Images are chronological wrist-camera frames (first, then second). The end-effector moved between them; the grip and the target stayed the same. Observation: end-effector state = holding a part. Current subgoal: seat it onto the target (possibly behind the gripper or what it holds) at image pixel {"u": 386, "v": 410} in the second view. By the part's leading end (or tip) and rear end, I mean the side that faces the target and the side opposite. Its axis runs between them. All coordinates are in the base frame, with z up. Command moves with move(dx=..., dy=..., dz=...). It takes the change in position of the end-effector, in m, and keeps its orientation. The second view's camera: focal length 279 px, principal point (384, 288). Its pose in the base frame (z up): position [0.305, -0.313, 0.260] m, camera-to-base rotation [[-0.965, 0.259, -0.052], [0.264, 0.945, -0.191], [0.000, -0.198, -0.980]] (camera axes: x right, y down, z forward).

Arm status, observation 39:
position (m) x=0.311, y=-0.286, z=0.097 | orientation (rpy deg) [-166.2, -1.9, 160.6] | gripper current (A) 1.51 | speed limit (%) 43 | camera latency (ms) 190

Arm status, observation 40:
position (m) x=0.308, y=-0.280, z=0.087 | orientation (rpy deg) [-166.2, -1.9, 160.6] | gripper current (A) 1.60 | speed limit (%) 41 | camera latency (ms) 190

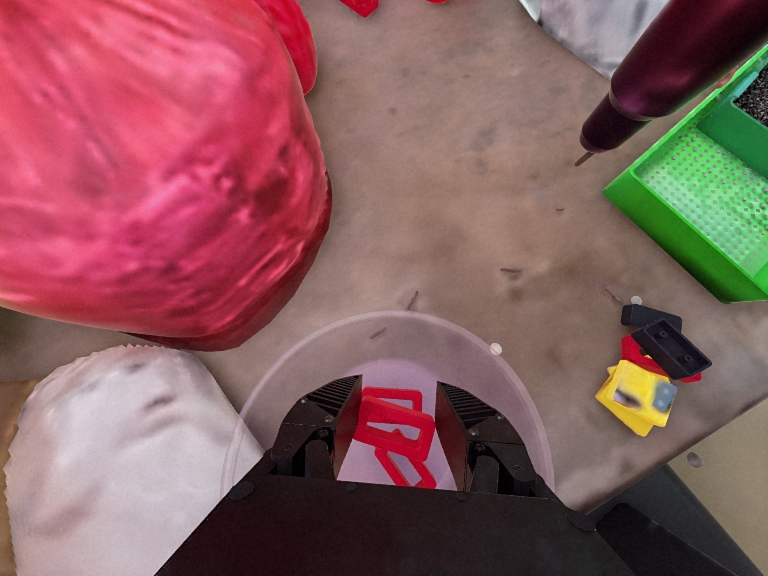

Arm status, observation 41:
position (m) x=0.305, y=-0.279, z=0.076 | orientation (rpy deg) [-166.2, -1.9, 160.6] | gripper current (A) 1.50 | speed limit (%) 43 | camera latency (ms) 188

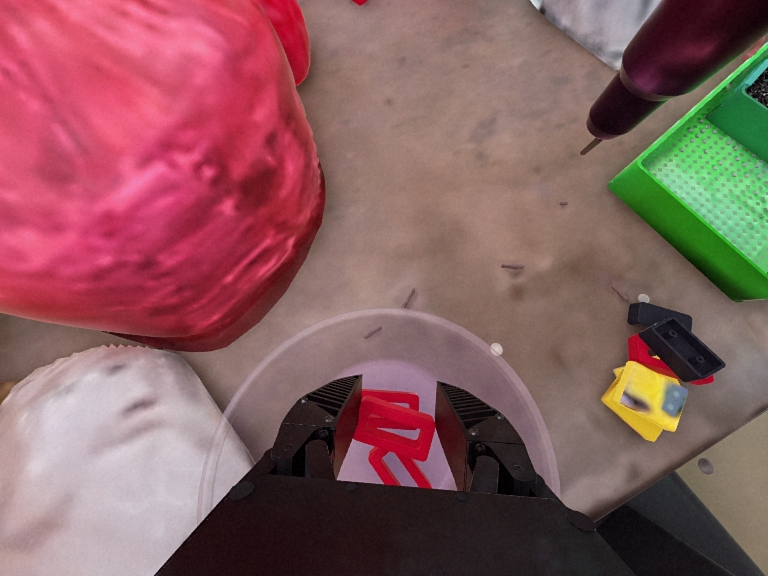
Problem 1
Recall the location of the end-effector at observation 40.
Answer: x=0.308, y=-0.280, z=0.087

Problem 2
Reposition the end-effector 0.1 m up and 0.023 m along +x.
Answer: move(dx=0.023, dy=0.000, dz=0.100)
